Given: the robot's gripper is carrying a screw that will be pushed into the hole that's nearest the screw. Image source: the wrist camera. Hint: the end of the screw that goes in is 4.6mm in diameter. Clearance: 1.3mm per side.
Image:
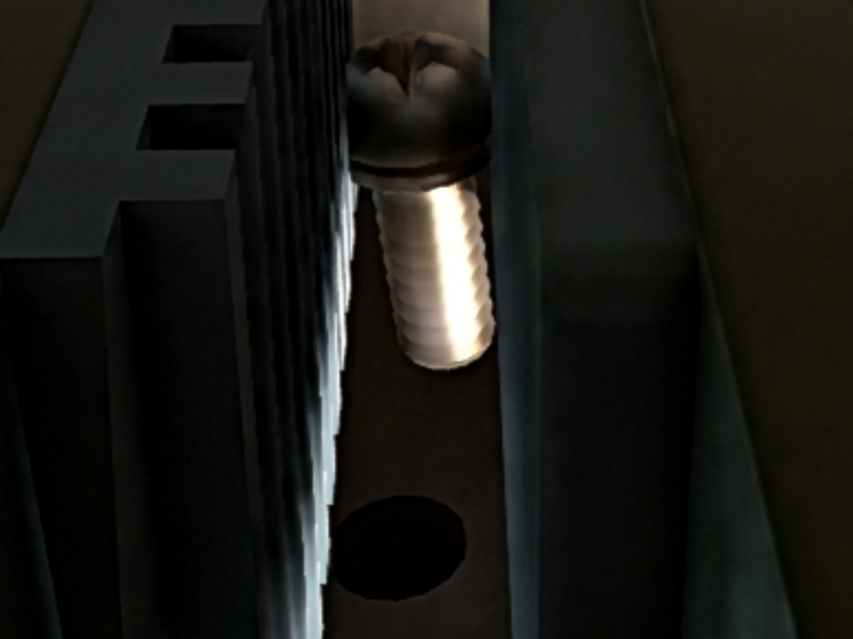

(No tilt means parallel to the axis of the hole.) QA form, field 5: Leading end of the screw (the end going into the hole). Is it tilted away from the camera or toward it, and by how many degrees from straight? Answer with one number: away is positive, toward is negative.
4°
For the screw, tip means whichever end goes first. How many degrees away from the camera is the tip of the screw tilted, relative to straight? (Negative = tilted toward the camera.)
4°
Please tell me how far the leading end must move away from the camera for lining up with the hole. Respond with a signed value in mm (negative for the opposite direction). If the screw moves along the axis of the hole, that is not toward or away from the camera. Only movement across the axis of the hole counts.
-0.2
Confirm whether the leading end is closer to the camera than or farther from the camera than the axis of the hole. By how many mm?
farther, 0.2 mm
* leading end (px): [447, 337]
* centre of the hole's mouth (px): [397, 546]
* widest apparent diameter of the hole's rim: 143 px
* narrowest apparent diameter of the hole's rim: 102 px
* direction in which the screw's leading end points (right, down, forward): [0.08, 0.80, 0.60]
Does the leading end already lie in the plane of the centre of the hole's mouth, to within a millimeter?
no
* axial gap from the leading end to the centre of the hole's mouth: 12.8 mm
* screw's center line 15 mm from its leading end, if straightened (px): [410, 69]
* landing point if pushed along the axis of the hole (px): [473, 529]
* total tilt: 4°
